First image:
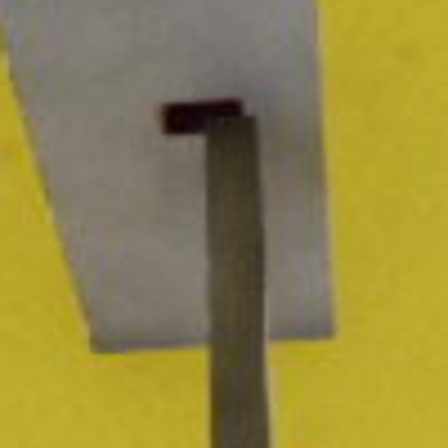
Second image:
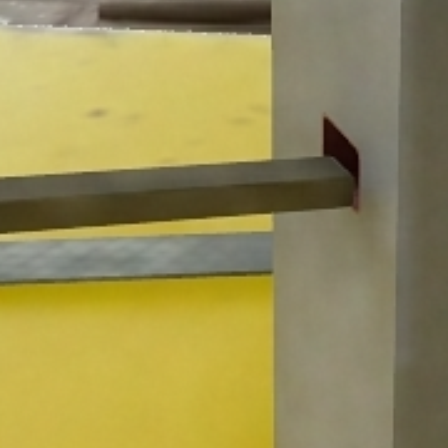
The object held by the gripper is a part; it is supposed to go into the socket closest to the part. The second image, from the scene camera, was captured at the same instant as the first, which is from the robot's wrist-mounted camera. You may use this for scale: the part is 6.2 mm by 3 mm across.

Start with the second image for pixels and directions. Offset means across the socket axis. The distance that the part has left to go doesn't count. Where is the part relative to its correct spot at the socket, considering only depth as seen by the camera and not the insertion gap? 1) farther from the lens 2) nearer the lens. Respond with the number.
2
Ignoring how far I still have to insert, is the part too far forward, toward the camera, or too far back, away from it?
It's too far forward.
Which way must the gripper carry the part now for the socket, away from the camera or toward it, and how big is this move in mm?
Away from the camera, 3.0 mm.
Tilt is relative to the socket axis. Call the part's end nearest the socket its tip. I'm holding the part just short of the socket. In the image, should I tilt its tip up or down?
Up
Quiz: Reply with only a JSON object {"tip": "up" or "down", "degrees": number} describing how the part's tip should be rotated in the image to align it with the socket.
{"tip": "up", "degrees": 4}
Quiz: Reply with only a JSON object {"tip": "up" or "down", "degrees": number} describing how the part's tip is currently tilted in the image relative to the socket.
{"tip": "down", "degrees": 4}
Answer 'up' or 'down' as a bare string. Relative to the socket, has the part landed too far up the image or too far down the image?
down
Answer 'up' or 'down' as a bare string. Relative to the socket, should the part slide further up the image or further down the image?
up
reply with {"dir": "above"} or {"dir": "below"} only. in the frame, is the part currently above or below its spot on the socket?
{"dir": "below"}
